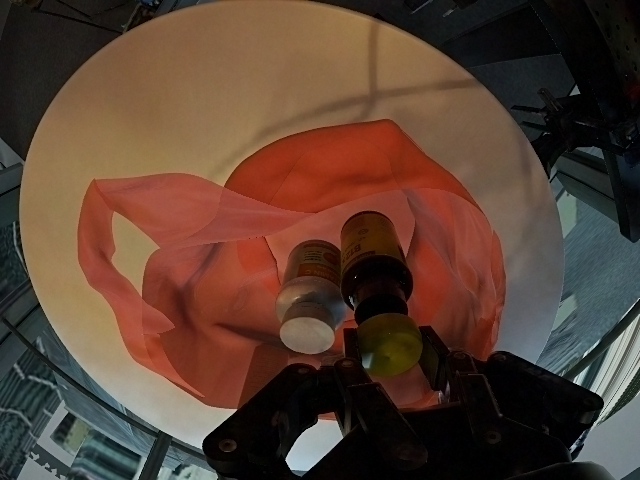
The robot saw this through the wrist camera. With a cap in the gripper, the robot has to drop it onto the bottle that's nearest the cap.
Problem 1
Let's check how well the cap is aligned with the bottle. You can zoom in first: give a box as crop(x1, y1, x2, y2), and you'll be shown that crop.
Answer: crop(330, 270, 430, 370)
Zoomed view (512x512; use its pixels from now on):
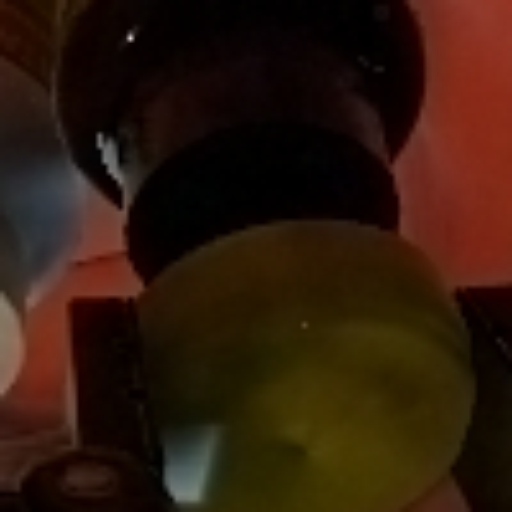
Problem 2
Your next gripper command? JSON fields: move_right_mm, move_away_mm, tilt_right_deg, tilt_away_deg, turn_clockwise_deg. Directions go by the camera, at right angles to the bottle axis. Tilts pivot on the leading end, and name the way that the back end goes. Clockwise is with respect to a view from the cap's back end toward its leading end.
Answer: {"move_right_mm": -0.4, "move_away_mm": -7.2, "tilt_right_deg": -3, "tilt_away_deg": 1, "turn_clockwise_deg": 0}
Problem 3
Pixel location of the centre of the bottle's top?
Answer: (263, 229)
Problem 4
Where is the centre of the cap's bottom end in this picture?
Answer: (284, 350)
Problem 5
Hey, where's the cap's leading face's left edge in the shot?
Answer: (112, 382)
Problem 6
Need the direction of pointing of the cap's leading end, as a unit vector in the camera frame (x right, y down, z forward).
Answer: [0.01, -0.45, 0.89]
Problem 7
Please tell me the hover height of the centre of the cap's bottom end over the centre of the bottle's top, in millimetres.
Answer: 13
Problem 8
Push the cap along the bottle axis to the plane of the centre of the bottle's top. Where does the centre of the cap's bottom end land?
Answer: (273, 271)
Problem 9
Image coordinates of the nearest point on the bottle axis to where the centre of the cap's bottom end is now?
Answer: (274, 308)
